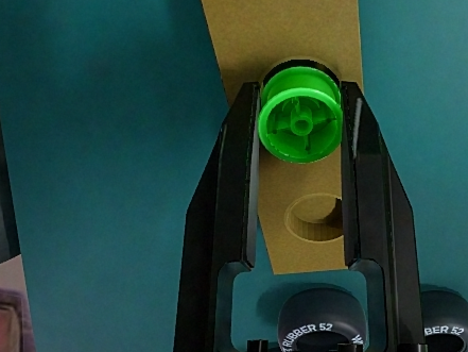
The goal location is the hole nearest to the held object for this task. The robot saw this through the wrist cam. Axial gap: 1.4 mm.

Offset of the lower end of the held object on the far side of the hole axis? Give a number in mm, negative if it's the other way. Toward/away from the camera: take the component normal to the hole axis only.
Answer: 1.9
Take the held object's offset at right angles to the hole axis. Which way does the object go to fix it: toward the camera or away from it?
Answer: Toward the camera, 1.9 mm.
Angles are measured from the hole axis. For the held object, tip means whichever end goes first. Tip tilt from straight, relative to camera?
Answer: 5° away from the camera.
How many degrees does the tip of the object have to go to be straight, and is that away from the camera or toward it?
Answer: 5°, toward the camera
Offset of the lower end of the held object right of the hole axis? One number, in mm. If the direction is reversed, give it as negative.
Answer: 0.1
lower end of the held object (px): (301, 102)
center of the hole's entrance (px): (301, 95)
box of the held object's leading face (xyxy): [261, 66, 340, 135]
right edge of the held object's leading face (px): (340, 102)
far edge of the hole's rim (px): (300, 128)
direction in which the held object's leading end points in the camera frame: [-0.03, -0.47, 0.88]
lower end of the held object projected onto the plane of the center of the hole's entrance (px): (301, 100)
